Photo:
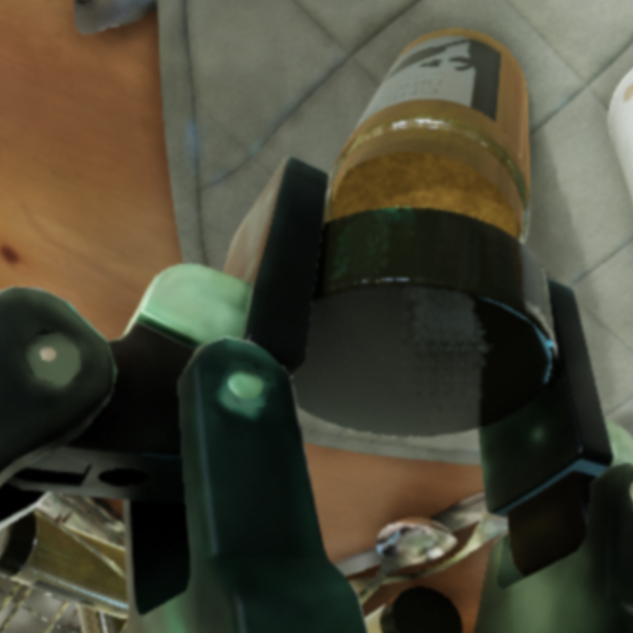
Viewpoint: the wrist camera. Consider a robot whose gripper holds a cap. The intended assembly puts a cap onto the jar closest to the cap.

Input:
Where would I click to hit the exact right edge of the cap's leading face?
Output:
(541, 315)
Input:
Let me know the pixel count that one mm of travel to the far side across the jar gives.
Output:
4.3
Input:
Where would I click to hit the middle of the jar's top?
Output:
(422, 224)
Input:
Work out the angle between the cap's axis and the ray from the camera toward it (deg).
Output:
52
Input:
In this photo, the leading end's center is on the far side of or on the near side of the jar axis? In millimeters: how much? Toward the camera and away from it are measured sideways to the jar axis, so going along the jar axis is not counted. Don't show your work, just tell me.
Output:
3 mm to the near side
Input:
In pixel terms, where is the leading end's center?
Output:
(409, 303)
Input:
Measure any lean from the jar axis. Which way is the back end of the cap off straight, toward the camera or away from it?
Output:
Away from the camera, by 14°.
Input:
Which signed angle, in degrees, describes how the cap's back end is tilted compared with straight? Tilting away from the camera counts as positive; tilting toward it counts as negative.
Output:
+14°
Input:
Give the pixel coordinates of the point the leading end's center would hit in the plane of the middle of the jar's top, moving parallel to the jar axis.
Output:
(432, 213)
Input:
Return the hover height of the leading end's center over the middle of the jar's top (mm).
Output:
30
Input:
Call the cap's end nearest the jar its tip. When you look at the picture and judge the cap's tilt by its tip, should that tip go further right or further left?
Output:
The tip should go further right.
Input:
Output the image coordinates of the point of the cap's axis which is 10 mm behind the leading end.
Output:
(407, 354)
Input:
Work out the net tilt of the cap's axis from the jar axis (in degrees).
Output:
17
